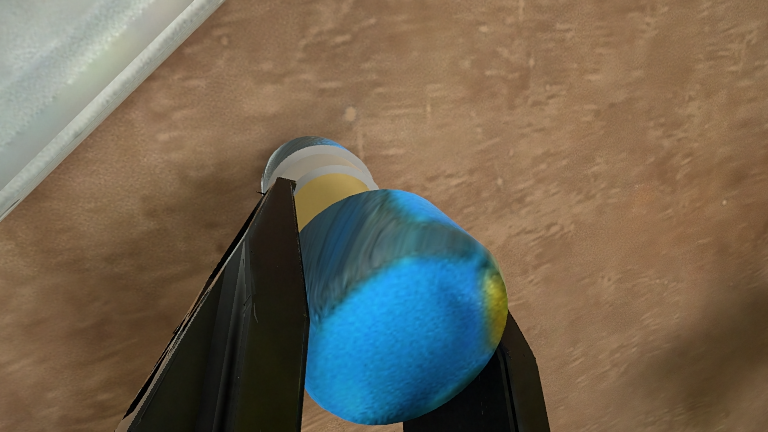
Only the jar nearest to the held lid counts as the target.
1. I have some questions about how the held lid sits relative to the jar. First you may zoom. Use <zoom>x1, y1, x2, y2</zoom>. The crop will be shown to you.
<zoom>220, 70, 560, 410</zoom>
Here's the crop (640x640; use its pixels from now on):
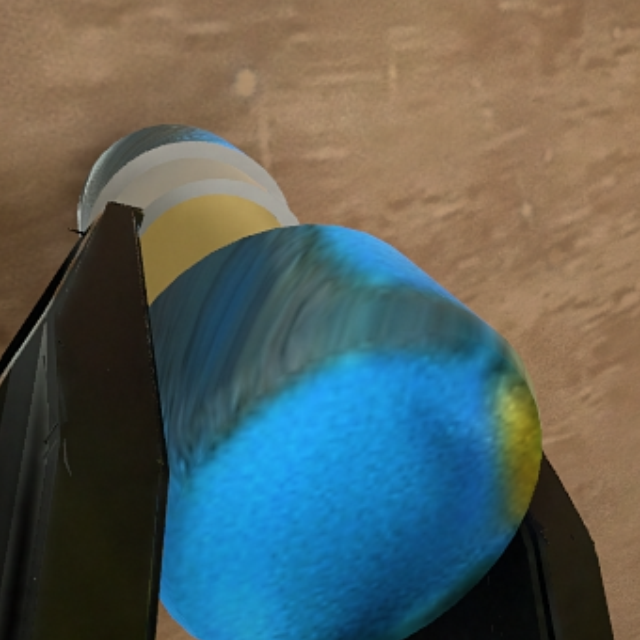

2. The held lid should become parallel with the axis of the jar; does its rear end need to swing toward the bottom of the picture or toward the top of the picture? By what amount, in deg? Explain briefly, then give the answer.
Leading end at (284, 385)
10 mm back along its center line: (325, 446)
If it were straight, that would be at (318, 435)
The difference has a component of 13.0 px toward the bottom of the picture
At about 10.6 px/mm, that's 13.0 / 10.6 = 1.2 mm
Its rear end leans asin(1.2 / 10) = 7° that way, so its leading end points toward the top of the picture
Answer: up, 7°

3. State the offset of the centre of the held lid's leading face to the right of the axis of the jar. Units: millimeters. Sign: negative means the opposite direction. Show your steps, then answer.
Leading end at (284, 385), jar at (216, 279)
Gap along the axis ≈ 34.5 mm
Pushed straight on, it lands at (212, 278)
Its miss has a component of 3.9 px left
Scale that way ≈ 7.46 px/mm
Offset = 3.9 / 7.46 = 0.5 mm
Answer: -0.5

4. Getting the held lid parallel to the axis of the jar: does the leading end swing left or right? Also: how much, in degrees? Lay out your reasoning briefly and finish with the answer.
Leading end at (284, 385)
10 mm back along its center line: (325, 446)
If it were straight, that would be at (318, 435)
The difference has a component of 7.9 px right
At about 11.43 px/mm, that's 7.9 / 11.43 = 0.7 mm
Its rear end leans asin(0.7 / 10) = 4° that way, so its leading end points left
Answer: right, 4°

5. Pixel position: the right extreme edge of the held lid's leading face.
(438, 358)

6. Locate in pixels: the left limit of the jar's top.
(111, 289)

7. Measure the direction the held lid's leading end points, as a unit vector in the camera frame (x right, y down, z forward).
[-0.37, -0.40, 0.84]
